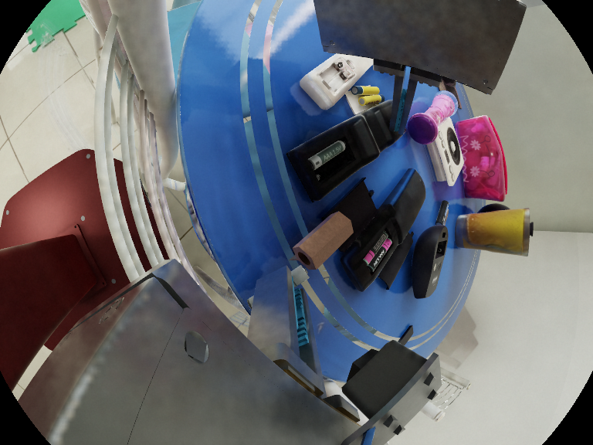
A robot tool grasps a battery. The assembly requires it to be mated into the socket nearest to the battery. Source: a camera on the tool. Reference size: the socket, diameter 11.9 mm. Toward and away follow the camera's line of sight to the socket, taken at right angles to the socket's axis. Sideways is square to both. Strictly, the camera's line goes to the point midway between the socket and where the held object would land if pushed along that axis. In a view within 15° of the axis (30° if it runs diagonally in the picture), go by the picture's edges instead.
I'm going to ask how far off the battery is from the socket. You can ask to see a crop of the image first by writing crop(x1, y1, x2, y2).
crop(260, 220, 360, 320)
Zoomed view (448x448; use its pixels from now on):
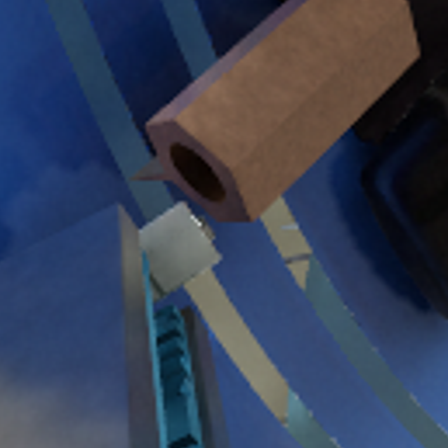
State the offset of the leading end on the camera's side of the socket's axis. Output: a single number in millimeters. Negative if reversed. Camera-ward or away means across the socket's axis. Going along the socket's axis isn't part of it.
+4.4
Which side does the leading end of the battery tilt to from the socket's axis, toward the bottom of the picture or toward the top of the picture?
Down
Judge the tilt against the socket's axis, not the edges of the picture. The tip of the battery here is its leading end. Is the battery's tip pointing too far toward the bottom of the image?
Yes
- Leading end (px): [208, 225]
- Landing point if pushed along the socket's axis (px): [236, 199]
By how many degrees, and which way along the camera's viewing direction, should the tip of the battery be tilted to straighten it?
19° away from the camera
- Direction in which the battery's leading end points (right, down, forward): [0.83, -0.55, 0.09]
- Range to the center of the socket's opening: 15.7 cm
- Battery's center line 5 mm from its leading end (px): [180, 244]
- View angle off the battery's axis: 89°
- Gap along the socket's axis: 5.9 mm
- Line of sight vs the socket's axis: 69°
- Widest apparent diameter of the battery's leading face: 69 px
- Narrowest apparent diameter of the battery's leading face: 1 px
